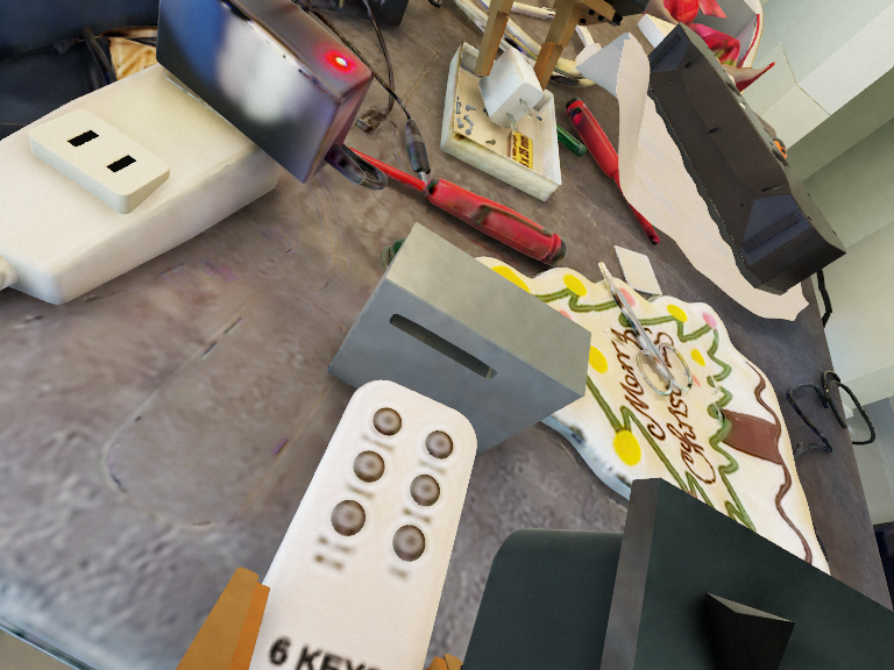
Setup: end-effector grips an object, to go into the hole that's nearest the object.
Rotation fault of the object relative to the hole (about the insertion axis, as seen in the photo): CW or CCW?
CCW
